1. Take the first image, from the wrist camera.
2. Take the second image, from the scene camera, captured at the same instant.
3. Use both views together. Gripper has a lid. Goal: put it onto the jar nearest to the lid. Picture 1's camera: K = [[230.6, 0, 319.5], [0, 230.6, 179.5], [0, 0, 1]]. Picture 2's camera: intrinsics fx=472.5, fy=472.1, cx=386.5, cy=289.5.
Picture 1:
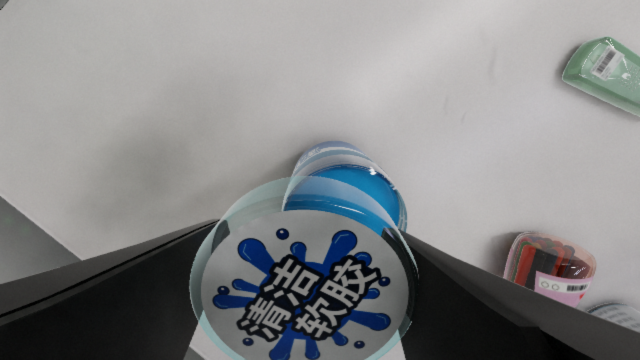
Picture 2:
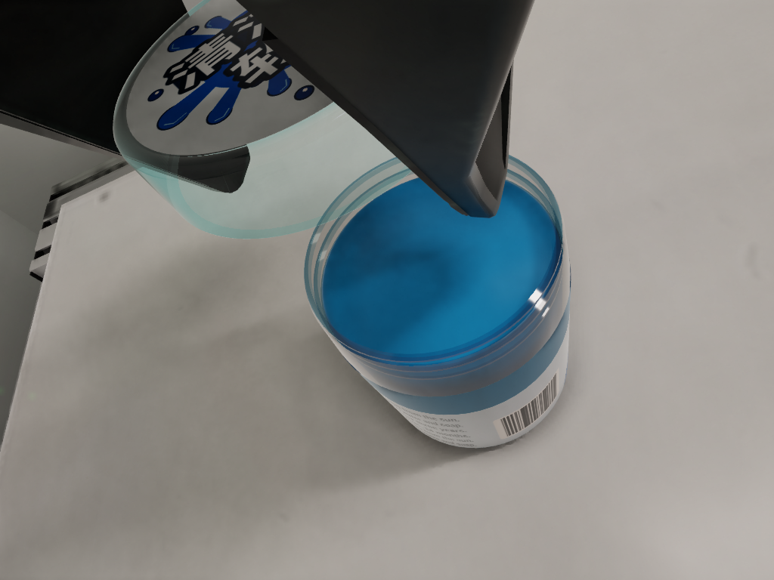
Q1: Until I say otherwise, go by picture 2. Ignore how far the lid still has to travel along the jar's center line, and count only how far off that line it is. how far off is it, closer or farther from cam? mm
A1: farther, 14.7 mm
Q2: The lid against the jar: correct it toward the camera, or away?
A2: toward the camera
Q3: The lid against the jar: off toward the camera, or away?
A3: away
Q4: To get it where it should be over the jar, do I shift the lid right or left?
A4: right
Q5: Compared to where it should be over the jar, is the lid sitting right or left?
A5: left
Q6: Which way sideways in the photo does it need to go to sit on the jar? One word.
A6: right
